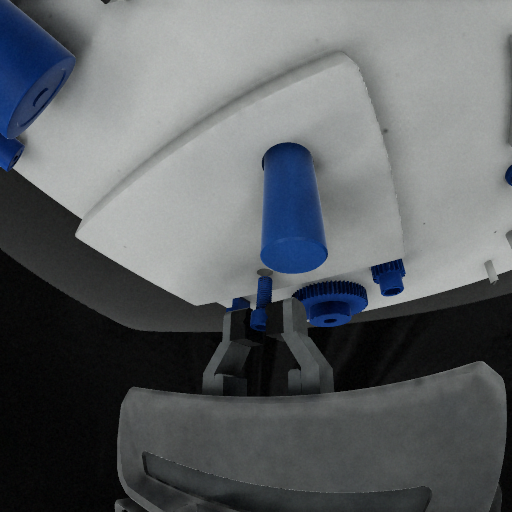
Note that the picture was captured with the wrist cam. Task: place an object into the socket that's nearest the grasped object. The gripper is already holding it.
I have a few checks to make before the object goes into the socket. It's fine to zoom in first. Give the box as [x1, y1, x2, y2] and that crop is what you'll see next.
[200, 260, 300, 360]
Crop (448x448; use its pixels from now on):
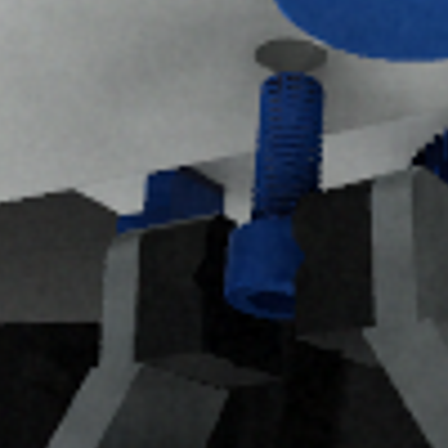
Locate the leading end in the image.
(293, 88)
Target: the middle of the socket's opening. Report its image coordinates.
(291, 57)
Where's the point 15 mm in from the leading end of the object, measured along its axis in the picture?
(286, 197)
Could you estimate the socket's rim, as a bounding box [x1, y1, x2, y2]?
[254, 39, 327, 74]
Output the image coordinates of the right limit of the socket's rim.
(327, 58)
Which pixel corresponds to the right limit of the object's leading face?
(326, 90)
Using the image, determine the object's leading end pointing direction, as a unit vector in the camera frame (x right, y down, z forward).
[0.07, -0.82, 0.57]
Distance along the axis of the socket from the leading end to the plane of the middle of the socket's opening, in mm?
2.6 mm
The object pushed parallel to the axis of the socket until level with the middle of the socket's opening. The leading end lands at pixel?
(293, 70)
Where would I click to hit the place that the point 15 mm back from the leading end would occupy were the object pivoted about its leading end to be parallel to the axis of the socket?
(289, 200)
